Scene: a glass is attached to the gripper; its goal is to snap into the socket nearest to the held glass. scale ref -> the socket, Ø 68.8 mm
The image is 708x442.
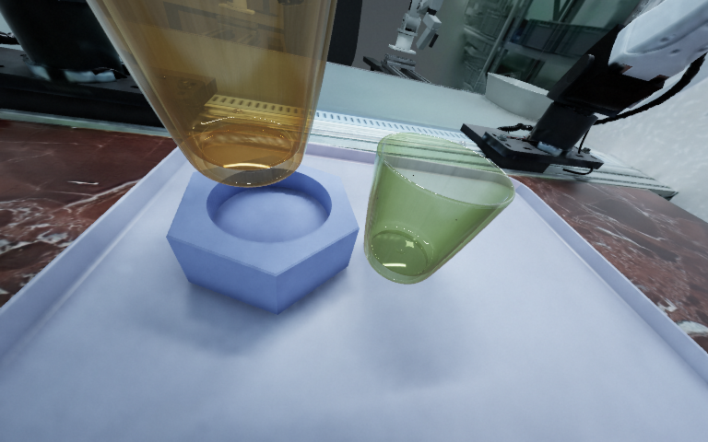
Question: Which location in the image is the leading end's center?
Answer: (250, 154)

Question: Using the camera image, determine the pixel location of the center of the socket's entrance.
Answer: (274, 198)

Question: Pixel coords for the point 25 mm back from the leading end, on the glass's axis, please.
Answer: (244, 114)

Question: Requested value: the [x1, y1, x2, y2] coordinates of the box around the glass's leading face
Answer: [193, 128, 300, 189]

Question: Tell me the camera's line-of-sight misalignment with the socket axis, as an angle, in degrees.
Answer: 52 degrees

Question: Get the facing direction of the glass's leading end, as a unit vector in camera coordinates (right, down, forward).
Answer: [-0.20, 0.63, 0.75]

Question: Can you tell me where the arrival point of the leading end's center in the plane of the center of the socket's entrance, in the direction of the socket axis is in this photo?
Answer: (253, 176)

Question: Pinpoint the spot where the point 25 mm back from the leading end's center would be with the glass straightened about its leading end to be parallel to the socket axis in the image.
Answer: (245, 111)

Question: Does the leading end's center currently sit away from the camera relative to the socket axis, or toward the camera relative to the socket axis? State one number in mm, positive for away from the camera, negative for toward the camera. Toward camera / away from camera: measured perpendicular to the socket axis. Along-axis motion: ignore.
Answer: 24.1

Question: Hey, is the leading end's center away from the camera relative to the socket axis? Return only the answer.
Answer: yes

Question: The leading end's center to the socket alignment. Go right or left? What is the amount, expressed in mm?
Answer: right, 11.0 mm

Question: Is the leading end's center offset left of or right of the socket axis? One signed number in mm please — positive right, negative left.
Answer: -11.0

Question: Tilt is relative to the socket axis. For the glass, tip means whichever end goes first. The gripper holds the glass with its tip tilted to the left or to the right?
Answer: The tip is tilted to the right.

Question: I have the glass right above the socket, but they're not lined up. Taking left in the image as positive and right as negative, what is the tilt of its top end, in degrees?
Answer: 2°

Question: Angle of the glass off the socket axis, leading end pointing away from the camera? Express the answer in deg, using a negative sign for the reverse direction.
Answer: 7

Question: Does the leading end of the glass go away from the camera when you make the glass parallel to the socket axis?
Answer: no

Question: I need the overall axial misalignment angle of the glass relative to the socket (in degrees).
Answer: 8 degrees
